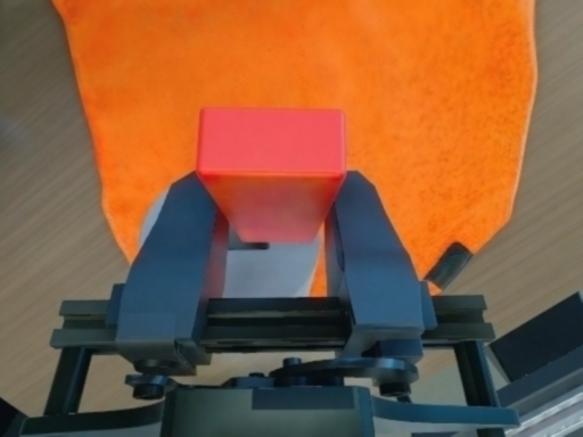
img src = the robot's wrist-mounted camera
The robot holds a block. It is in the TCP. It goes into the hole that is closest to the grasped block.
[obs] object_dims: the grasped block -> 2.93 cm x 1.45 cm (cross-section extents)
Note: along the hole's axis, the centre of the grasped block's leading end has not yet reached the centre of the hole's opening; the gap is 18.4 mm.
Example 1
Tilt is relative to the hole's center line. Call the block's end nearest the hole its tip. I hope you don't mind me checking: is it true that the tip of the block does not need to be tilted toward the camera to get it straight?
No
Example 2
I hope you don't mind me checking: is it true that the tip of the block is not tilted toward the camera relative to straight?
Yes
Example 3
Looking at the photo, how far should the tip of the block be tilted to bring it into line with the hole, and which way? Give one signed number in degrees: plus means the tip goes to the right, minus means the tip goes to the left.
-4.2°
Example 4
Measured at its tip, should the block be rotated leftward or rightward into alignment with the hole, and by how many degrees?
Leftward, 4.2°
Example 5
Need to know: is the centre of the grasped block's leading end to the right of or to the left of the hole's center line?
right
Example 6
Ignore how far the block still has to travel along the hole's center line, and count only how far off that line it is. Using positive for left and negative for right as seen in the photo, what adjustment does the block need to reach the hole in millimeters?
+19.9 mm
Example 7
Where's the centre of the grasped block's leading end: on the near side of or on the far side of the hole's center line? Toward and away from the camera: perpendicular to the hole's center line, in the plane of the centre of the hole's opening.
near side
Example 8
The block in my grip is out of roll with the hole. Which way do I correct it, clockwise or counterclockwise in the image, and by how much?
Counterclockwise, by 3.0°.
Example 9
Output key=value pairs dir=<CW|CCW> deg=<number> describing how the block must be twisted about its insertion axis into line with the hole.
dir=CCW deg=3.0
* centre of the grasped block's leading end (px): (278, 225)
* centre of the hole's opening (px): (231, 232)
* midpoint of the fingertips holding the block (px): (275, 185)
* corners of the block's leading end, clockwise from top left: (243, 207), (314, 208), (314, 243), (241, 242)
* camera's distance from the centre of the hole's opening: 18.1 cm
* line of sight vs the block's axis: 11.2 degrees
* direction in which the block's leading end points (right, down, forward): [-0.02, 0.21, 0.98]
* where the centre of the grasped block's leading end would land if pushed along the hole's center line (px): (276, 248)
